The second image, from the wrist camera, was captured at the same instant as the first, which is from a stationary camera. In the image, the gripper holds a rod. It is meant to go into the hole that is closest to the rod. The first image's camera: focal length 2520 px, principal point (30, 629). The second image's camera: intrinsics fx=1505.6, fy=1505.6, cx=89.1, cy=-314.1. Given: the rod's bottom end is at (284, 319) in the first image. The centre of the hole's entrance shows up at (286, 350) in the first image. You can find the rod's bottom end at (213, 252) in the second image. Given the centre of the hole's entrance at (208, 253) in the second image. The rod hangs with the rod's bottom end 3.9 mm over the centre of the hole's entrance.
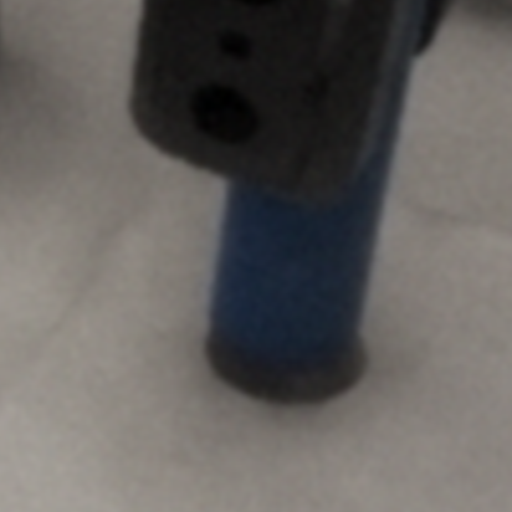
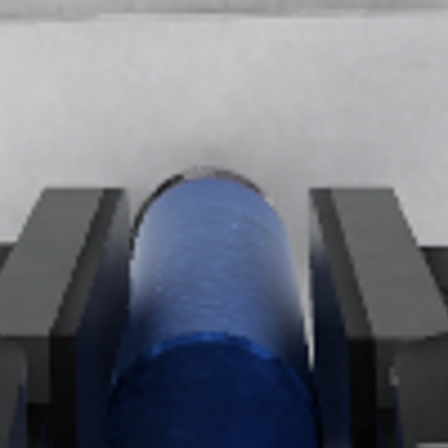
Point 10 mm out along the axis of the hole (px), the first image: (294, 275)
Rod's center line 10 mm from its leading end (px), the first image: (295, 253)
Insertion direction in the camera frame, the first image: [-0.01, 0.70, 0.71]
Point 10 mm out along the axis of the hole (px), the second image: (220, 270)
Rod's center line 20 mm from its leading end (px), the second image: (212, 312)
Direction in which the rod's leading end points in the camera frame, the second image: [0.09, 0.10, 0.99]
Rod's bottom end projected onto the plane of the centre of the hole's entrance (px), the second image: (209, 246)
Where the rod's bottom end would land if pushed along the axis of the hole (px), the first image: (280, 348)
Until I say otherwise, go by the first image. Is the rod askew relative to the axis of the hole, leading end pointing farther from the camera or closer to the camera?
Farther
